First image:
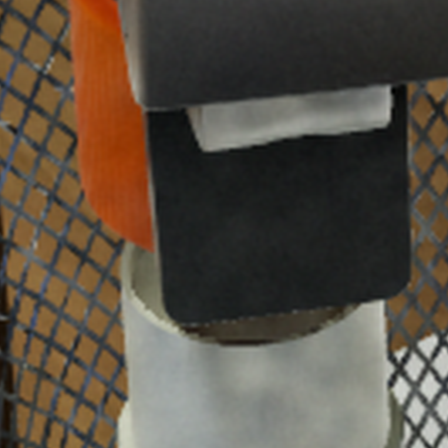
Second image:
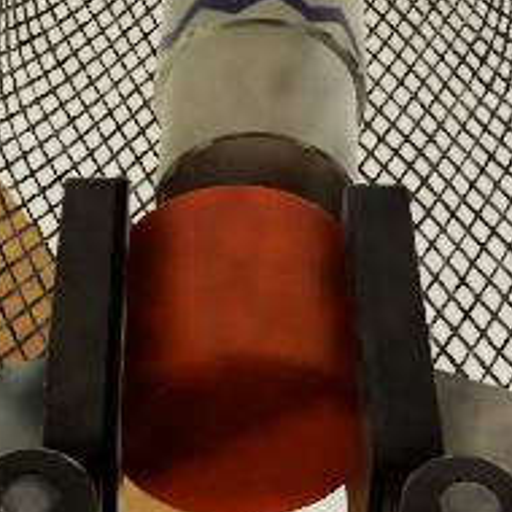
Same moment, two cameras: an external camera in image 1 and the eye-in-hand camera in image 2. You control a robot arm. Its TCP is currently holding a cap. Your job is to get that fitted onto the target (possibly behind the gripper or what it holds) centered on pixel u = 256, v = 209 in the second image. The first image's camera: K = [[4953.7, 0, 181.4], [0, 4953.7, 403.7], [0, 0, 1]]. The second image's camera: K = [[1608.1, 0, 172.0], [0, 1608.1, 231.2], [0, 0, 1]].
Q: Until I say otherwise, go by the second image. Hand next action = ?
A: Swing the cap's back end 3 degrees left, pivoting on its leading end. Move the cap 2 mm right and 1 mm towards the camera. Then push it straight on.
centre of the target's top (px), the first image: (250,262)
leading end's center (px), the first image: (232,166)
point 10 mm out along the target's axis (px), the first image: (245,173)
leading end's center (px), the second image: (235,272)
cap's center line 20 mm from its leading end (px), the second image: (239,412)
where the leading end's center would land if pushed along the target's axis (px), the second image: (238,214)
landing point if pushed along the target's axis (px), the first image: (237,250)
